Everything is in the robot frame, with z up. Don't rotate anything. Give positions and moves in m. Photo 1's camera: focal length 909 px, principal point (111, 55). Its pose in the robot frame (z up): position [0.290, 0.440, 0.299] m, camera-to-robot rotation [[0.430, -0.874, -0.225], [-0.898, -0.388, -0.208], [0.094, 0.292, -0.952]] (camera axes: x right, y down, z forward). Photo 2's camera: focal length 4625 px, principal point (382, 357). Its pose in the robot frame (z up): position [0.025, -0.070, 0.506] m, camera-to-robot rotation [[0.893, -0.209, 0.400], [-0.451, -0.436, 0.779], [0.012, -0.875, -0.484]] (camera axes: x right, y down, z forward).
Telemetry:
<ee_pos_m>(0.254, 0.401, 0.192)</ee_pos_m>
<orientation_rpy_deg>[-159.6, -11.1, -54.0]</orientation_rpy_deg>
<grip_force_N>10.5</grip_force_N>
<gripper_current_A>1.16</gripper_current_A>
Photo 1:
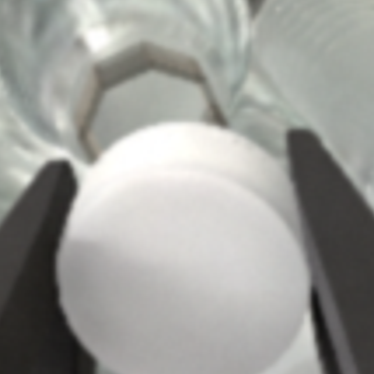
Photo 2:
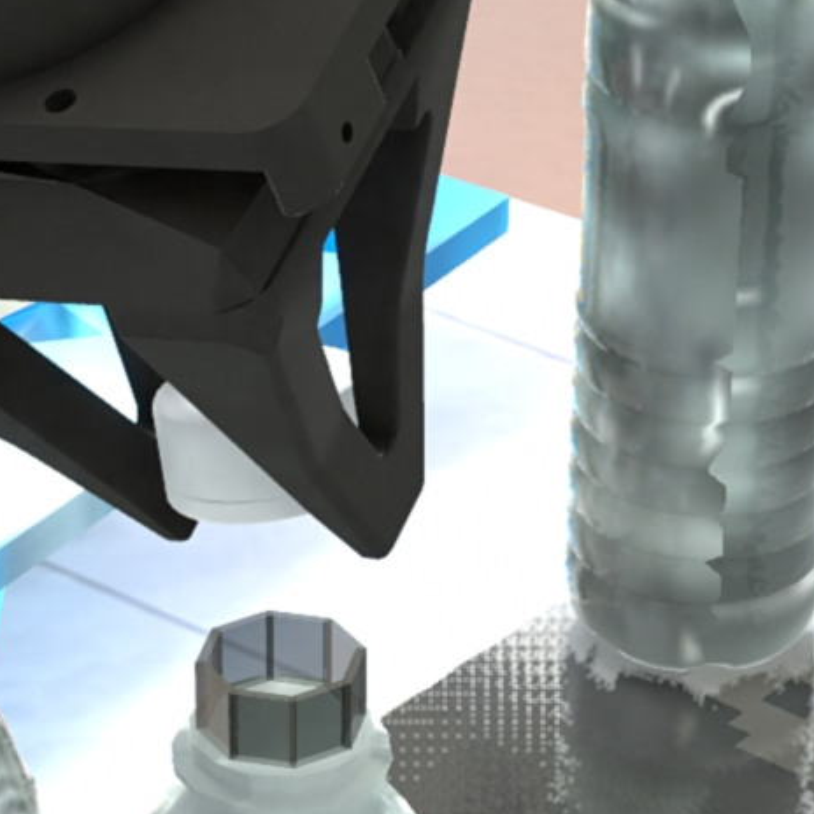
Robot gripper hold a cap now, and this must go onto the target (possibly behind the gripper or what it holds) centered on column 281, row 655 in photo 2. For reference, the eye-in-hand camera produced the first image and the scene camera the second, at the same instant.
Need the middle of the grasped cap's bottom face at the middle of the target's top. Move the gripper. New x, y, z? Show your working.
Now at (0.254, 0.401, 0.192)
Move by (0.001, 0.001, -0.028)
x: 0.254 + 0.001 = 0.255
y: 0.401 + 0.001 = 0.402
z: 0.192 - 0.028 = 0.164
=> (0.255, 0.402, 0.164)

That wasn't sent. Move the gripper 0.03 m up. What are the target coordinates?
(0.254, 0.401, 0.222)
